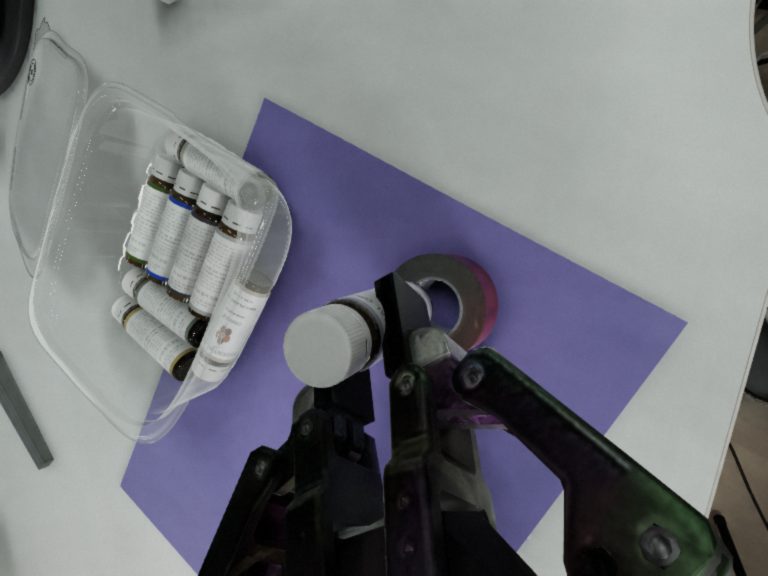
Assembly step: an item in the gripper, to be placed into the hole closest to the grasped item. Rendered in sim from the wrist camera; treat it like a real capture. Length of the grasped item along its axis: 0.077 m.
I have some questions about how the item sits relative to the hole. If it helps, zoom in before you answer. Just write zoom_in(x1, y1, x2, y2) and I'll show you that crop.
zoom_in(270, 140, 570, 440)
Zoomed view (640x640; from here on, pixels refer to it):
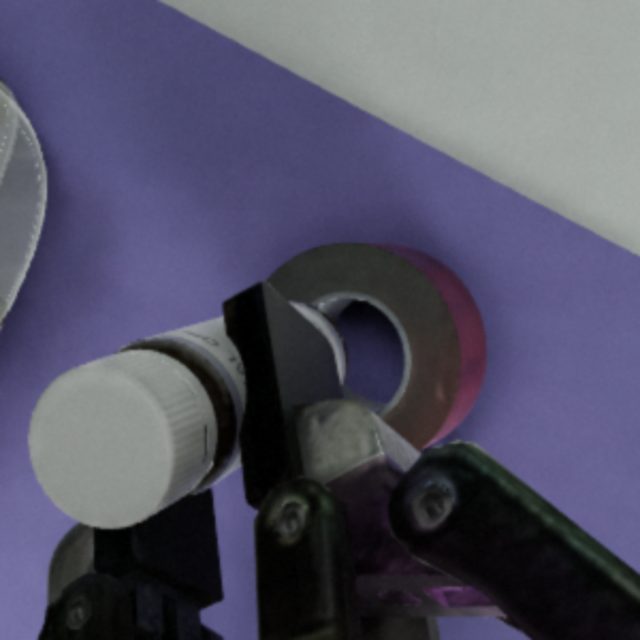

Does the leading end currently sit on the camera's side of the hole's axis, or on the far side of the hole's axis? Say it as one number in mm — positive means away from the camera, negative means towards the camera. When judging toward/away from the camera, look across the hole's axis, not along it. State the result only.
0.2

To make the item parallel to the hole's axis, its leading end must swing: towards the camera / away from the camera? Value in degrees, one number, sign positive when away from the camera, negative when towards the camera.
-4

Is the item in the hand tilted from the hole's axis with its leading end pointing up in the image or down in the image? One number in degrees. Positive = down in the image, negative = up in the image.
-3
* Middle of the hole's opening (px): (347, 359)
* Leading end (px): (293, 358)
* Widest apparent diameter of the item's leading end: 118 px
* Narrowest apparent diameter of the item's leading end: 109 px
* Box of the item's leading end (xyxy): [238, 300, 350, 416]
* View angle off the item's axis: 21 degrees
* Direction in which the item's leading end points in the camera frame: [0.37, -0.11, 0.92]
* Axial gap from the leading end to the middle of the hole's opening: 27.2 mm
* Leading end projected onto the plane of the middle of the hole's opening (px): (342, 345)
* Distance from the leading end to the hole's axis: 3.3 mm
